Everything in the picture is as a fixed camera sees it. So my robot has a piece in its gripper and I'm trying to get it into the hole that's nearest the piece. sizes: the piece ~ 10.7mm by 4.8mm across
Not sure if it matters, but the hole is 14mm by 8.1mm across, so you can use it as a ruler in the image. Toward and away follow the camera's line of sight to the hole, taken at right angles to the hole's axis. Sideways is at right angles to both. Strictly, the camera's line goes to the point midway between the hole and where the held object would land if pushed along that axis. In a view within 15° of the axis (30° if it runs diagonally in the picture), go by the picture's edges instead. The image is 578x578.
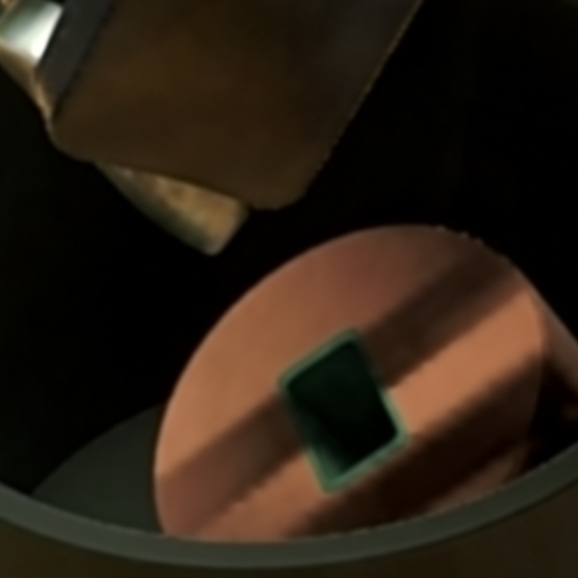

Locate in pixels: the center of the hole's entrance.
(340, 408)
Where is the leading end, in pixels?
(209, 224)
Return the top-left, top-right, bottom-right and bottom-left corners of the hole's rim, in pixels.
(283, 382), (352, 335), (401, 436), (328, 484)
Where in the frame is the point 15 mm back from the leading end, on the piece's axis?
(106, 111)
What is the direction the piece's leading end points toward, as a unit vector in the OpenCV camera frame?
[0.50, 0.58, 0.64]
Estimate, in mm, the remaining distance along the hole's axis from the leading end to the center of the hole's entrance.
34.2 mm
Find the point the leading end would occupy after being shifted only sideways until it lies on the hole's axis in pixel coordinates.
(140, 200)
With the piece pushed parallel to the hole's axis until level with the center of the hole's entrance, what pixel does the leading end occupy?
(408, 436)
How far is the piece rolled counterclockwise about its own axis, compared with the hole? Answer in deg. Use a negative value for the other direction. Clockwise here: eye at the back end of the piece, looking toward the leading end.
25
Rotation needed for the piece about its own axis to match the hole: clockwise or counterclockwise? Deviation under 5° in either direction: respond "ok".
Clockwise
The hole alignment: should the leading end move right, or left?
Left
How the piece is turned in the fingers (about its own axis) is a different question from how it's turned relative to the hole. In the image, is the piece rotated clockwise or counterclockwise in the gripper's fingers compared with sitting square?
counterclockwise
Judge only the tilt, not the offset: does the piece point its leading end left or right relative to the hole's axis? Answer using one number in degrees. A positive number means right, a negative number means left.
0
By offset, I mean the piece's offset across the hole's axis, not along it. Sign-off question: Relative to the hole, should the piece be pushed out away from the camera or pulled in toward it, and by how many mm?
Out away from the camera, 8.4 mm
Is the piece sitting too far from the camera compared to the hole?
No
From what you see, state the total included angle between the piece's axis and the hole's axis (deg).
1
